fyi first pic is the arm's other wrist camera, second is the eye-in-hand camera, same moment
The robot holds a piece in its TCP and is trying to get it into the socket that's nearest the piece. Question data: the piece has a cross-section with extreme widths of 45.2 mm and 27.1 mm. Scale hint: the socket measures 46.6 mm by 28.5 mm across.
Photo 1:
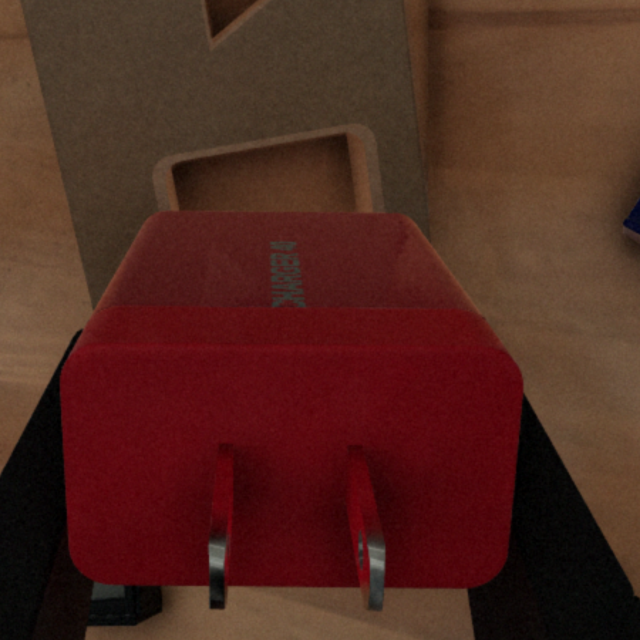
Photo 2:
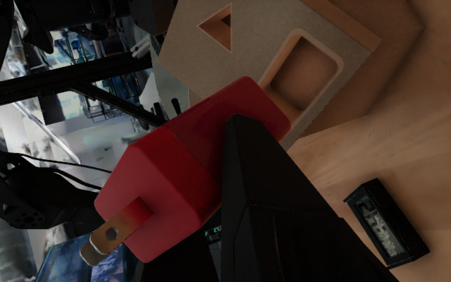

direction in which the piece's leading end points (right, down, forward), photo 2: [0.54, -0.45, 0.71]
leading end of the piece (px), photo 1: [279, 289]
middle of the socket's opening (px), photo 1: [272, 206]
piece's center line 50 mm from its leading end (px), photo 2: [151, 202]
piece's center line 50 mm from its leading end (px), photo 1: [288, 445]
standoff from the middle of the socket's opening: 57 mm
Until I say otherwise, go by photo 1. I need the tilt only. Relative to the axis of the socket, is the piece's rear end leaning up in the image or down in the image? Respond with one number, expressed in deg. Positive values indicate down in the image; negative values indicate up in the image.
-1
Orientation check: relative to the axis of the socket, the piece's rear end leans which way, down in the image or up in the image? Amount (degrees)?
up, 1 degree
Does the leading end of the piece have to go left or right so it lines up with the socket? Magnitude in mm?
right, 4 mm
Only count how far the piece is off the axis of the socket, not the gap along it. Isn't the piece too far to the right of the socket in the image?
No
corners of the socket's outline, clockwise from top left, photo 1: [161, 164], [362, 129], [377, 246], [185, 280]
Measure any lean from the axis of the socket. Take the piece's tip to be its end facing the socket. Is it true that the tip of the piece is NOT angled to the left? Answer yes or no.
yes
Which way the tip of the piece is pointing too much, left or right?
It points too much to the right.
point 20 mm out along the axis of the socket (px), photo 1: [280, 229]
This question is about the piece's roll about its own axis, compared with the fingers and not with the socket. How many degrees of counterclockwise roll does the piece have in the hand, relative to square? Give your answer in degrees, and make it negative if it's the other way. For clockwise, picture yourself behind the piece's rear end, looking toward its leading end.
1
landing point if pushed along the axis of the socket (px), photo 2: [286, 87]
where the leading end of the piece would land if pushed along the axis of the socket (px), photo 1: [257, 205]
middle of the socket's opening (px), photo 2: [291, 83]
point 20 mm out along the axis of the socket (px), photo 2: [277, 95]
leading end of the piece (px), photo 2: [237, 130]
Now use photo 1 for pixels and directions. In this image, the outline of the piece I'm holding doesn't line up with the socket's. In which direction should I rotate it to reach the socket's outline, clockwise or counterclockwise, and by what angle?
Counterclockwise, 10°.
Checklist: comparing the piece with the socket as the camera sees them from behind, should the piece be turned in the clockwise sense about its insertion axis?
No
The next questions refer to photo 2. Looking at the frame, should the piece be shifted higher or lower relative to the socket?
Higher
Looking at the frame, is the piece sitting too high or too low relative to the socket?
Too low
